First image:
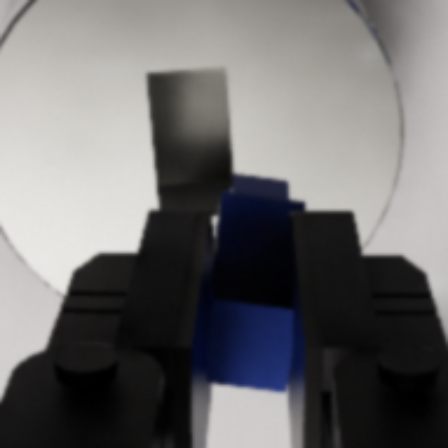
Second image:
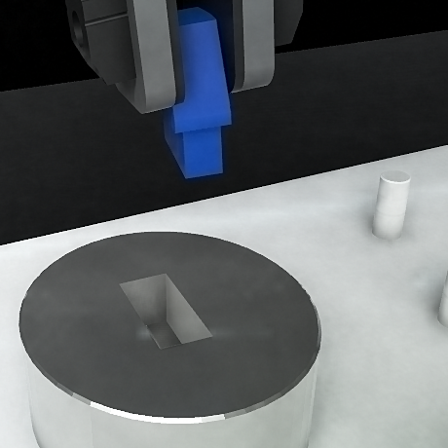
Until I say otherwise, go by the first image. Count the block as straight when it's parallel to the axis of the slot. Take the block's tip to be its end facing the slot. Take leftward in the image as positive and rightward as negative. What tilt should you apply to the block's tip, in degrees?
3°
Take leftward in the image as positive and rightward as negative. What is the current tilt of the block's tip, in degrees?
-3°
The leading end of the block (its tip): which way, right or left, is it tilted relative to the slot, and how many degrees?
Right, 3°
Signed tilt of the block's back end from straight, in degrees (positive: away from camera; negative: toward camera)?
-2°
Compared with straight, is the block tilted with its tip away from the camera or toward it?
It's tilted with its tip away from the camera.
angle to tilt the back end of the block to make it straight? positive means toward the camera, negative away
-2°
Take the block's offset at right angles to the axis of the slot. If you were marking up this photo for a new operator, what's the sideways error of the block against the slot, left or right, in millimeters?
Right, 6 mm
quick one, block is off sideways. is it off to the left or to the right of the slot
to the right
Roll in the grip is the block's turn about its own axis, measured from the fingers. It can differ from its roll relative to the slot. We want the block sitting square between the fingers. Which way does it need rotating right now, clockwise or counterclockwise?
It needs rotating counterclockwise, by 8°.
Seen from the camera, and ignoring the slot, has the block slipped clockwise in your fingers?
Yes
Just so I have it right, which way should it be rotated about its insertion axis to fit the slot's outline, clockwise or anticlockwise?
Anticlockwise
